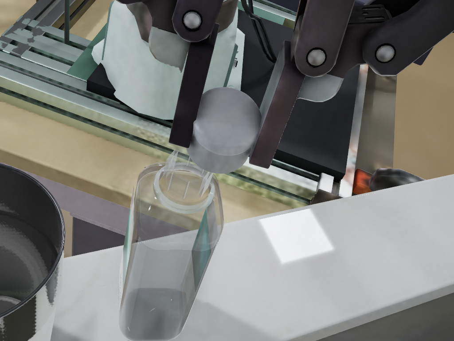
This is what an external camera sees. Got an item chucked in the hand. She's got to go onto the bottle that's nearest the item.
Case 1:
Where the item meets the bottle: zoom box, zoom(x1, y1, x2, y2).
zoom(170, 50, 320, 200)
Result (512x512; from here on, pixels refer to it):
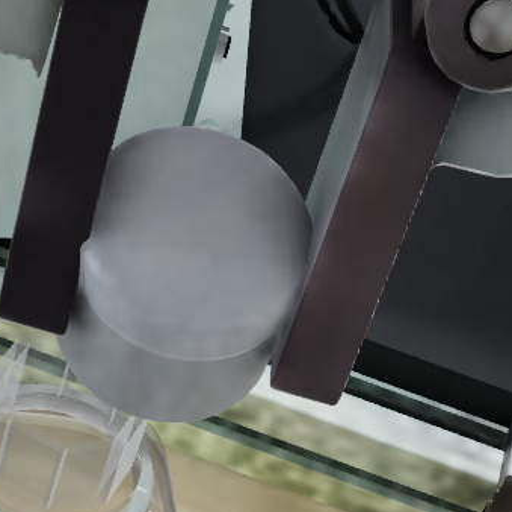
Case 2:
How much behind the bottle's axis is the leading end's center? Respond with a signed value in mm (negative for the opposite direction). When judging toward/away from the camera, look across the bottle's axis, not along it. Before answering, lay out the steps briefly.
Leading end at [163, 324], bottle at [71, 389]
Gap along the axis ≈ 14.1 mm
Pushed straight on, it lands at [135, 412]
Its miss has a component of 3.4 px toward the viewer
Scale that way ≈ 6.69 px/mm
Offset = 3.4 / 6.69 = 0.5 mm
Answer: -0.5
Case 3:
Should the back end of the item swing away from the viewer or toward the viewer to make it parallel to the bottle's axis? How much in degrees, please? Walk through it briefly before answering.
Leading end at [163, 324]
10 mm back along its center line: [181, 274]
If it were straight, that would be at [185, 255]
The difference has a component of 17.1 px toward the viewer
At about 6.78 px/mm, that's 17.1 / 6.78 = 2.5 mm
Its back end leans asin(2.5 / 10) = 14° that way, so its leading end points away from the viewer
Answer: Away, 14 deg
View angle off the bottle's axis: 43 deg
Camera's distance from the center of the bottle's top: 19.7 cm
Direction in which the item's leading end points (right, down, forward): [-0.19, 0.45, 0.87]
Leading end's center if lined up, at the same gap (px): [96, 300]
